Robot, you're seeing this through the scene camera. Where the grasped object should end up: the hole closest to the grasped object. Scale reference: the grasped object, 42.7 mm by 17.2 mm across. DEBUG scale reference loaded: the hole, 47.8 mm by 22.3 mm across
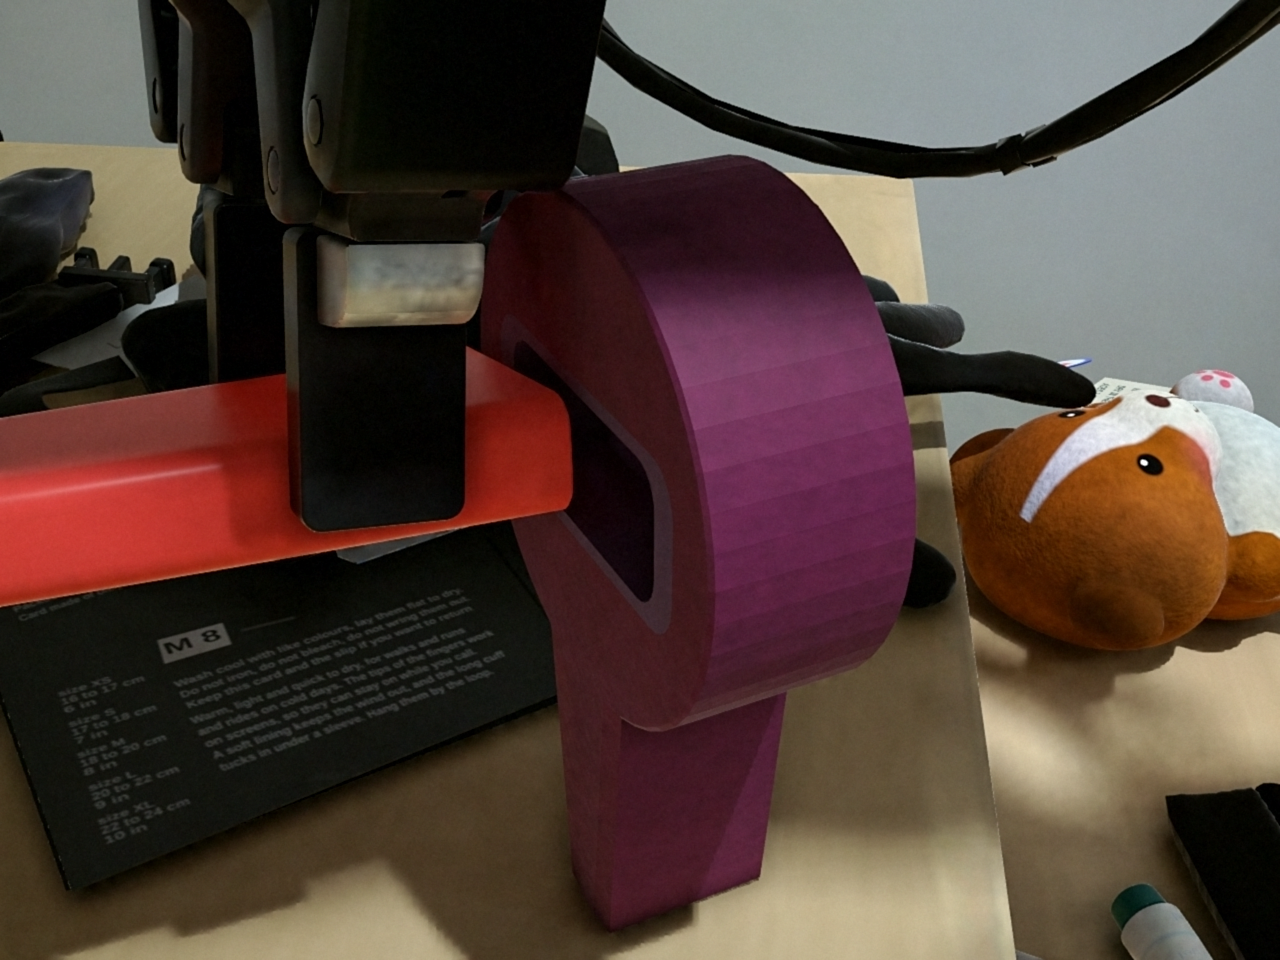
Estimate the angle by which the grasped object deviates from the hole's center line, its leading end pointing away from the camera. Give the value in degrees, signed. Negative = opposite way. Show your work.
Leading end at (514, 422)
50 mm back along its center line: (172, 475)
If it were straight, that would be at (175, 499)
The difference has a component of 1.9 px nearer to the camera
At about 0.75 px/mm, that's 1.9 / 0.75 = 2.5 mm
Its back end leans asin(2.5 / 50) = 3° that way, so its leading end points further from the camera
So: +3

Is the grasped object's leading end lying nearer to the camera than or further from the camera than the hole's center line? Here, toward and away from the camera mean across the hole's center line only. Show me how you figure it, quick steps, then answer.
Leading end at (514, 422), hole at (578, 464)
Gap along the axis ≈ 3.2 mm
Pushed straight in, it lands at (533, 418)
Its miss has a component of 33.1 px further from the camera
Scale that way ≈ 2.29 px/mm
Offset = 33.1 / 2.29 = 14.5 mm
So: further

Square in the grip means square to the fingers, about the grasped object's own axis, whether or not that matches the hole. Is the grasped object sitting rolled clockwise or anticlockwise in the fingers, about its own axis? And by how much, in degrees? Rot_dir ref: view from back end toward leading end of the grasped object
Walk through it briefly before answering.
Across its leading end, its midline runs from (511, 366) to (517, 477)
Square in the fingers, that would run from (510, 366) to (517, 477)
So it's rolled about 1° clockwise
So: 1° clockwise

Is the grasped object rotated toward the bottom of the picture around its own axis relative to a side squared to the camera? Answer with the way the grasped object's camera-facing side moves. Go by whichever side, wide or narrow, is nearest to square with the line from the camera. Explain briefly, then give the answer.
Across its leading end, its midline runs from (511, 366) to (517, 477)
Square to the camera, that would run from (505, 365) to (523, 479)
So it's rolled about 16° toward the bottom of the picture
So: yes

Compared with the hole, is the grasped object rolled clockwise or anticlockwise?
anticlockwise

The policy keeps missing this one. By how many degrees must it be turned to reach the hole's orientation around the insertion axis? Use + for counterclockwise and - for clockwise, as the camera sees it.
-13°

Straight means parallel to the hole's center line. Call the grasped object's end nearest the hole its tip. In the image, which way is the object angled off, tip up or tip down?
Tip down

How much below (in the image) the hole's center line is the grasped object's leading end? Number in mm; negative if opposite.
-8.1

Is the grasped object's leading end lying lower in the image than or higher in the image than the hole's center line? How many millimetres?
8.1 mm higher

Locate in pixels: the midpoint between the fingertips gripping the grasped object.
(329, 484)

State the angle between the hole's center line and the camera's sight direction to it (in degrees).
70

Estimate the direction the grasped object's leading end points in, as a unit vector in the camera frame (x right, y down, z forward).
[0.89, -0.16, 0.43]

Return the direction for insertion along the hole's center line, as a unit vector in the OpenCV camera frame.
[0.90, -0.22, 0.38]

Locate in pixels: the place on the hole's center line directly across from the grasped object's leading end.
(558, 469)
